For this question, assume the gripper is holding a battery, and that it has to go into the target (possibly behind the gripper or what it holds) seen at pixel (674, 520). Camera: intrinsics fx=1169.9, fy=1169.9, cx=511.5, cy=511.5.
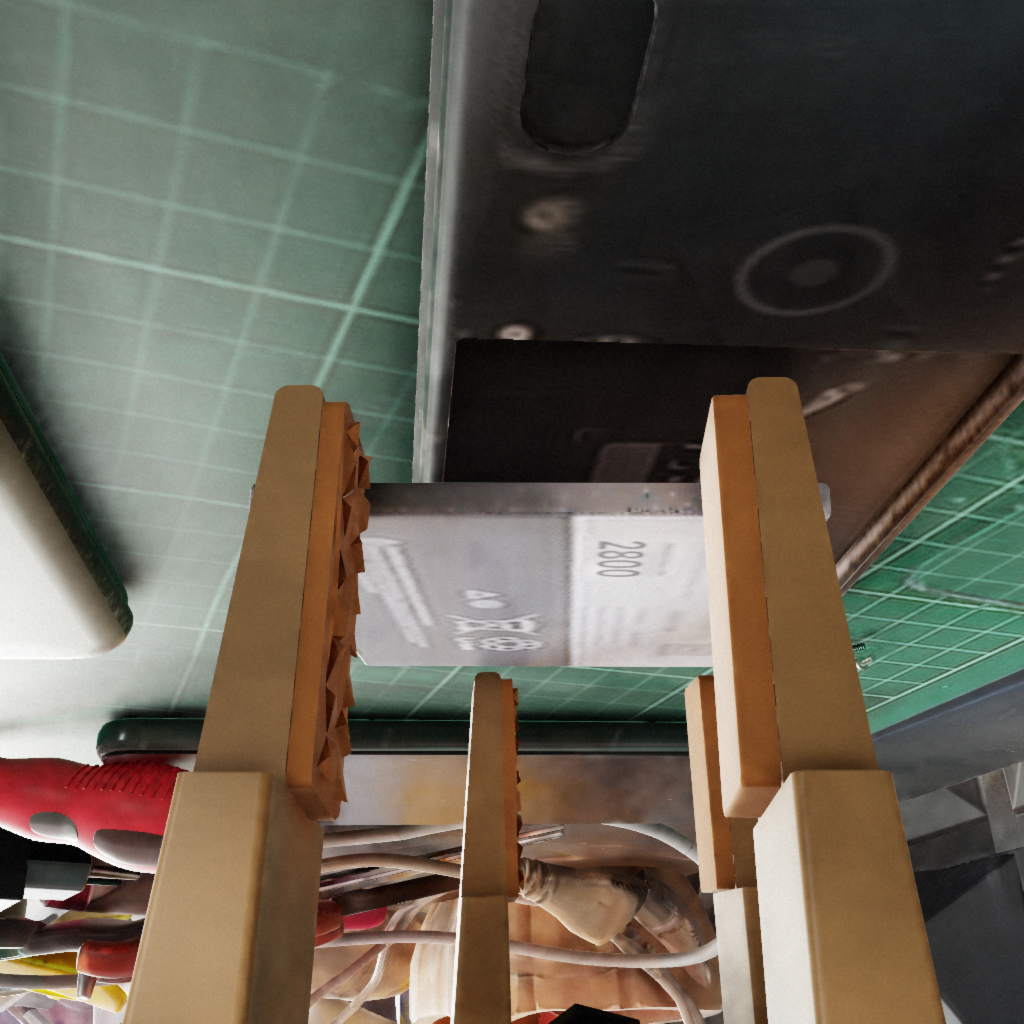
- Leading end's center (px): [542, 581]
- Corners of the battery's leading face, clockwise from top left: [247, 479], [831, 480], [727, 646], [366, 643]
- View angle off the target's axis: 65°
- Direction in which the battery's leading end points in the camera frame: [0.02, -0.95, 0.33]
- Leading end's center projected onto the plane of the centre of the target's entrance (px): [539, 537]

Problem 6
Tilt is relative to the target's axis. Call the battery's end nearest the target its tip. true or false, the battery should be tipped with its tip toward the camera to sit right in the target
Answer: false

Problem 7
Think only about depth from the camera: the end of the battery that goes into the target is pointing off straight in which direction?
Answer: Toward the camera

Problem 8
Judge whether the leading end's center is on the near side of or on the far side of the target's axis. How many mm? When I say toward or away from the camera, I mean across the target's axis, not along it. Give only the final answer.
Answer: Far side, 2.3 mm

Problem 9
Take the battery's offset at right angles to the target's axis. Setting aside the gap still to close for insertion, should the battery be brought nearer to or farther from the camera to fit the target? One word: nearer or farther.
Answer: nearer

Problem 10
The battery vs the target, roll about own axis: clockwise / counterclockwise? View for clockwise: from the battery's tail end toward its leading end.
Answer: Counterclockwise

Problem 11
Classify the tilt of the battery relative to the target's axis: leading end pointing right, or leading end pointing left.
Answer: Right

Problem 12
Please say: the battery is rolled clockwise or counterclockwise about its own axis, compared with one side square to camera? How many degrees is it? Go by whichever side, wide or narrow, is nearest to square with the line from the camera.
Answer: Counterclockwise, 1°
